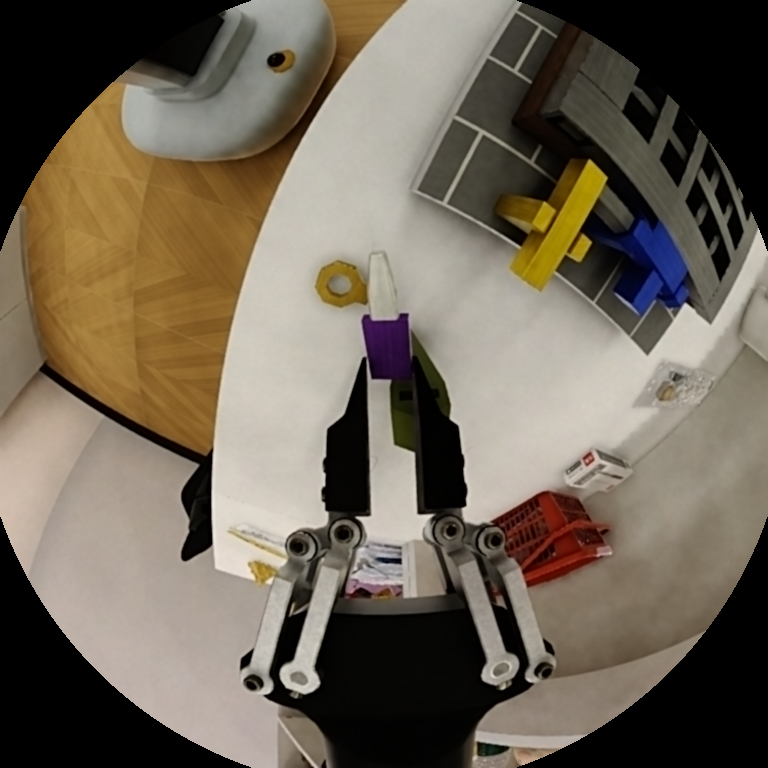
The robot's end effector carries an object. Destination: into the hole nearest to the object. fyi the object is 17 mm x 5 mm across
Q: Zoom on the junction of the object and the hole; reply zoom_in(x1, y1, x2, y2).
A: zoom_in(260, 180, 530, 450)
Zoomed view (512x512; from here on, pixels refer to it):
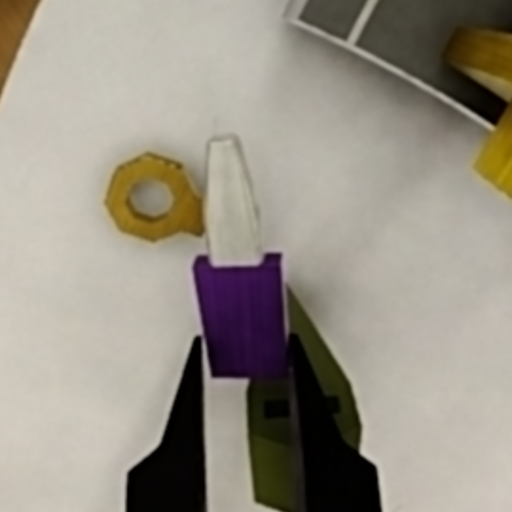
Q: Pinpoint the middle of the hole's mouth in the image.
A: [302, 406]
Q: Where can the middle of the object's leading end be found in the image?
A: [250, 372]
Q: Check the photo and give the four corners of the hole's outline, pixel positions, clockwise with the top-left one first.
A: [263, 400], [338, 395], [341, 412], [264, 418]
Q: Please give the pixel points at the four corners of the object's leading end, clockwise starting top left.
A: [214, 364], [289, 364], [288, 379], [210, 379]
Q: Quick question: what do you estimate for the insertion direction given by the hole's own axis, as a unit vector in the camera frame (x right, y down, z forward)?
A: [0.09, 0.76, 0.65]
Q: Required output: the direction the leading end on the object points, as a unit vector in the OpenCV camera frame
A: [0.11, 0.75, 0.66]
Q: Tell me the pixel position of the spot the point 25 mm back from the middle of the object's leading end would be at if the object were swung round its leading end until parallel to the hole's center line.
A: [241, 271]
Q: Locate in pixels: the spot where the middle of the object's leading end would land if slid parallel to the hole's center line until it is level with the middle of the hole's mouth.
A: [253, 410]
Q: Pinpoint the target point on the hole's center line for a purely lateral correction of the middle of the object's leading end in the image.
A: [301, 367]
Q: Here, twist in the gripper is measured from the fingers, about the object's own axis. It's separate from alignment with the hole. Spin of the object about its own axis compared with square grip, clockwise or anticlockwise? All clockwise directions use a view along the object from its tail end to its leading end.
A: Clockwise
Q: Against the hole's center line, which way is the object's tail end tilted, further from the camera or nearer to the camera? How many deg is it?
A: 1° nearer
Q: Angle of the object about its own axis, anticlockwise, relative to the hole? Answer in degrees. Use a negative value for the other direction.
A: -8
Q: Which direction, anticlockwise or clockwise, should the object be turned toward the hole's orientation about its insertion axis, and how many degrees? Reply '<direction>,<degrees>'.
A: anticlockwise,8
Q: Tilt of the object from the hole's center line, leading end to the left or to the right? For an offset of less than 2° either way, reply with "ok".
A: ok
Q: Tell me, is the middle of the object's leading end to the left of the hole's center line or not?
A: Yes
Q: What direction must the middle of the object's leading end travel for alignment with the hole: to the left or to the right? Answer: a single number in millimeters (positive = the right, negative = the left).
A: 11.3
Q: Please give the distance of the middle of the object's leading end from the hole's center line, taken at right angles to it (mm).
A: 11.3
